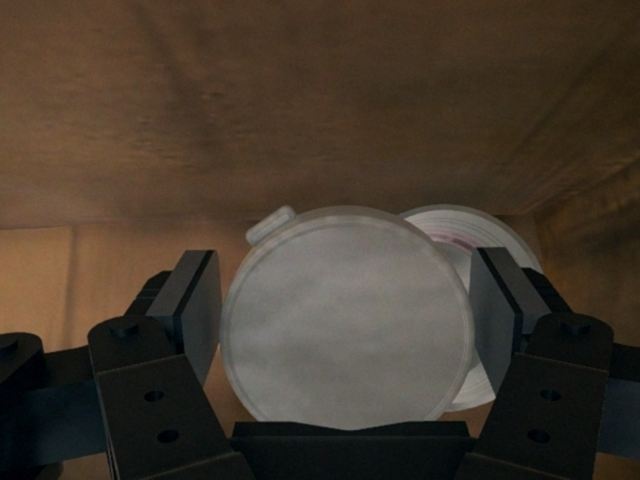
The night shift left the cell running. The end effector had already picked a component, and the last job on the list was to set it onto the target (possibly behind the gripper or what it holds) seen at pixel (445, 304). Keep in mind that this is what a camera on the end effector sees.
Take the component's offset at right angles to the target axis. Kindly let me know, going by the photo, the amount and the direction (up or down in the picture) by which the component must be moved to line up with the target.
Up, 5 mm

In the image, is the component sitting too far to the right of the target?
No

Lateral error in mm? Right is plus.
-25 mm

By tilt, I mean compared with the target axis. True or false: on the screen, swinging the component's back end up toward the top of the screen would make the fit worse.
False
